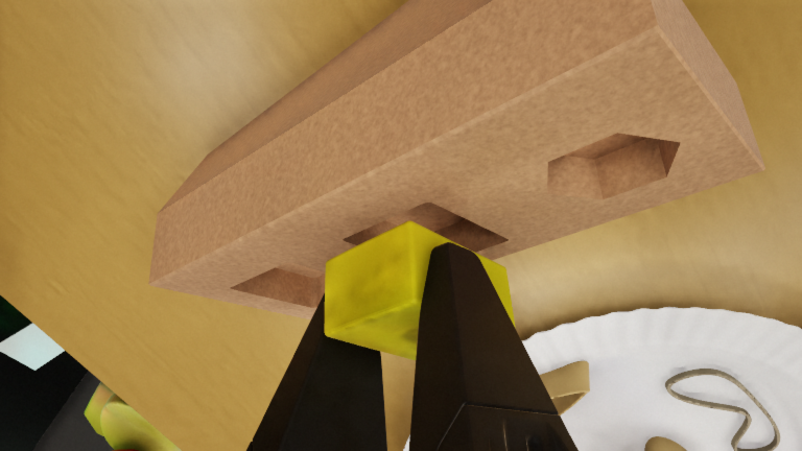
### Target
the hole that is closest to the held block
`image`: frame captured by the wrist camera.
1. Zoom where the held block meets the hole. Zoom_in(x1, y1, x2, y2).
zoom_in(140, 30, 550, 440)
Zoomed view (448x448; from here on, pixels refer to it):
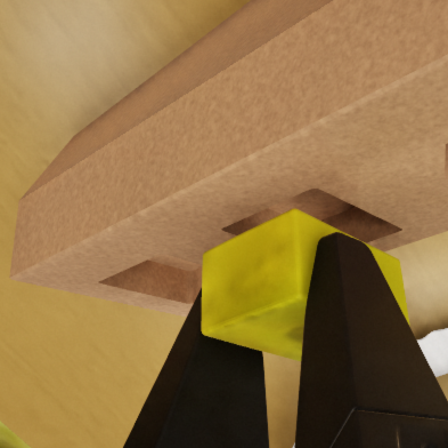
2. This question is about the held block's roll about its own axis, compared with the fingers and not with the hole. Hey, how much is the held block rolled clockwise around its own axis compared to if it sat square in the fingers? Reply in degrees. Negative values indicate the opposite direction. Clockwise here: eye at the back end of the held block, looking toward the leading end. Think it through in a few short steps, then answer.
Across its leading end, its midline runs from x=257, y=272 to x=353, y=233
Square in the fingers, that would run from x=254, y=272 to x=355, y=234
So it's rolled about 3° counterclockwise
Answer: -3
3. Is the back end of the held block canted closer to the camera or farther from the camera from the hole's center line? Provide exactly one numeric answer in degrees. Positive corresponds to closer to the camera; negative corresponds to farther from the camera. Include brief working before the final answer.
If it were straight, the held block would be seen about 69° from end-on
It's seen about 65° from end-on
Its back end leans 69 - 65 = 4° closer to the camera, so its leading end points farther from the camera
Answer: 4
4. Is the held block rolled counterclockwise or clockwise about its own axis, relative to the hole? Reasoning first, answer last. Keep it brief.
Across its leading end, its midline runs from x=257, y=272 to x=353, y=233
Matched to the hole, that would run from x=254, y=271 to x=355, y=234
So it's rolled about 3° counterclockwise
Answer: counterclockwise
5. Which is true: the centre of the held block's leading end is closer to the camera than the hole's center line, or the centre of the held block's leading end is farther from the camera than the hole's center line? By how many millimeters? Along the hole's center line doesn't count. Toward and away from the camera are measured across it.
closer, 15.4 mm
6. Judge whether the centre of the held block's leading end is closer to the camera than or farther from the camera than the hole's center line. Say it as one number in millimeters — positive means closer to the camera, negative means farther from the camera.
15.4
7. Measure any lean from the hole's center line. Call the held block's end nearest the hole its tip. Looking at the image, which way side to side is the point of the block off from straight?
Right
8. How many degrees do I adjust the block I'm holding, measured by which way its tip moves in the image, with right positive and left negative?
-3°
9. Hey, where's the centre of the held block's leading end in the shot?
x=302, y=254
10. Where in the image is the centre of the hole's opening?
x=313, y=229
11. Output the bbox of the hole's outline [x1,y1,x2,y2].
[217, 187, 405, 261]
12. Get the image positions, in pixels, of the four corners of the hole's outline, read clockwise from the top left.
x=217, y=229, x=315, y=187, x=405, y=229, x=312, y=261
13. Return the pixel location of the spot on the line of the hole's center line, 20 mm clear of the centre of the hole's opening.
x=319, y=312
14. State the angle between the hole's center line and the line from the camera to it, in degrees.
67°
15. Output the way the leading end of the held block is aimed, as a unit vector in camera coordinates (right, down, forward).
[0.01, -0.88, 0.48]
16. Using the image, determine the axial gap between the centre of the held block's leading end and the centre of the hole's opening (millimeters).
11.8 mm
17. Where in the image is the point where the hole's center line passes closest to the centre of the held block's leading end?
x=316, y=277
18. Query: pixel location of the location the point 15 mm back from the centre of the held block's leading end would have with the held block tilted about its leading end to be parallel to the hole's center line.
x=306, y=326
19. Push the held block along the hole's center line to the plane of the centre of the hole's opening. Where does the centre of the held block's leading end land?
x=298, y=202
